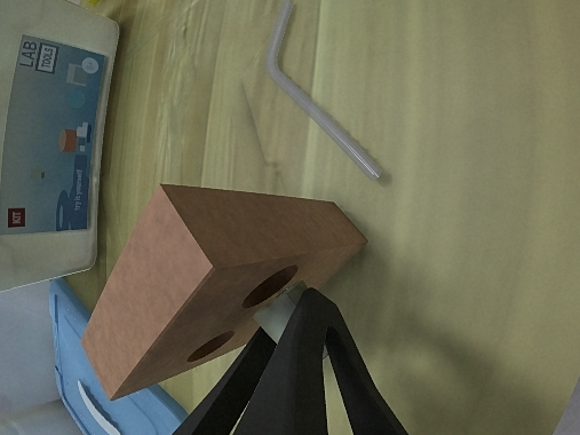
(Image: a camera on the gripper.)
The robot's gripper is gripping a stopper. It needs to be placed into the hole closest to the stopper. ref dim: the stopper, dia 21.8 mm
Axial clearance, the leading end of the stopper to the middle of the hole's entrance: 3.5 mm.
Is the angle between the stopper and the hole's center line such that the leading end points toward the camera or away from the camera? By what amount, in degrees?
toward, 14°
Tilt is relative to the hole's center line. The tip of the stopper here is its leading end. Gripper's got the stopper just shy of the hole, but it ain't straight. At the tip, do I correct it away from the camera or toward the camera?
Away
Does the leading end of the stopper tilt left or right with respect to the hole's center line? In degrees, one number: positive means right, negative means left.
-1
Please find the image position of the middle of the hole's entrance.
(270, 287)
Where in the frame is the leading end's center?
(276, 297)
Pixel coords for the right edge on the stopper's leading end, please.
(301, 277)
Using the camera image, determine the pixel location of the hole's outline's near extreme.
(265, 280)
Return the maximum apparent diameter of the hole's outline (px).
69 px
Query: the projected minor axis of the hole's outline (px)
17 px
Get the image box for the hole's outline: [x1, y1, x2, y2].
[241, 264, 298, 308]
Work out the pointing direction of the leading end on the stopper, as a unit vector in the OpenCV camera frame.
[-0.61, -0.78, 0.10]
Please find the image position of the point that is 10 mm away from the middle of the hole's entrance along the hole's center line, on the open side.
(288, 310)
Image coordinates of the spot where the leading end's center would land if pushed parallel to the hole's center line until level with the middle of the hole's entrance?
(270, 289)
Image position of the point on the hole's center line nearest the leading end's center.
(276, 295)
